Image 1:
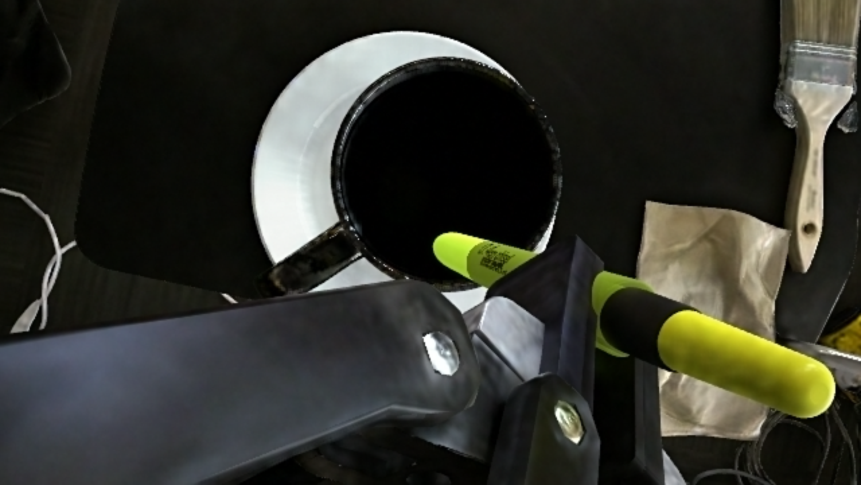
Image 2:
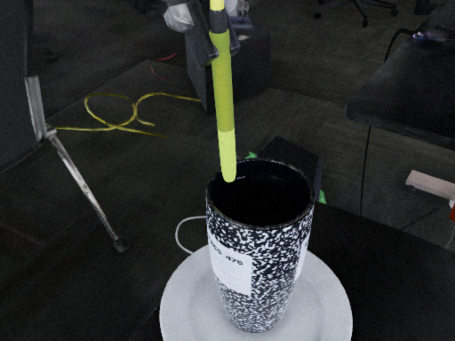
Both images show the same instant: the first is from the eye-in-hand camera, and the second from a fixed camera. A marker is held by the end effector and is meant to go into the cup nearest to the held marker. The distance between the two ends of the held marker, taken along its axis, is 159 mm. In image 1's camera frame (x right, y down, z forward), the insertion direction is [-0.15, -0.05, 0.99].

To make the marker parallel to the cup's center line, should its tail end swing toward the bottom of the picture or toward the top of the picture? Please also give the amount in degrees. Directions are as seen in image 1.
2° up
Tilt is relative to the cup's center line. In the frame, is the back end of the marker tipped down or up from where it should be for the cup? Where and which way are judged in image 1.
down
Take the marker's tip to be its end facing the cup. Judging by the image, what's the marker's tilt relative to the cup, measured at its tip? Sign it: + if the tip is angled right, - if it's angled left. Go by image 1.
-4°
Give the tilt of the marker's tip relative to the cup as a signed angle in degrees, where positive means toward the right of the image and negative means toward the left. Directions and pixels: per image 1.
-4°
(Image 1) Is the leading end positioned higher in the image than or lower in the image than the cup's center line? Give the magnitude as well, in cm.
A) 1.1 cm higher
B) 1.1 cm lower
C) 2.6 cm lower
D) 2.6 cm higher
C
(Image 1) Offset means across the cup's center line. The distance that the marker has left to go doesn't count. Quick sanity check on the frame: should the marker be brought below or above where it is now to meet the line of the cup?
Above
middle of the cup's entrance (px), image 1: (450, 175)
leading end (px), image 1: (444, 246)
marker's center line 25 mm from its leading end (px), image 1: (462, 253)
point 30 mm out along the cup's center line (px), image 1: (467, 170)
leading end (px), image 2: (229, 179)
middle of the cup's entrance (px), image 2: (260, 189)
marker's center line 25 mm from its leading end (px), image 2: (227, 155)
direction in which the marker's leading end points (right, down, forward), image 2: [0.06, 0.75, 0.65]
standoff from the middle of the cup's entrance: 0.3 cm
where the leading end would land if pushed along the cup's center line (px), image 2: (229, 182)
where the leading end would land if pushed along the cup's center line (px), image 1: (443, 246)
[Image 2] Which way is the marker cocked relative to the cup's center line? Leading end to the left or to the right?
right
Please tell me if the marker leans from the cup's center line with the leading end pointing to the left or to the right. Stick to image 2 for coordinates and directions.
right
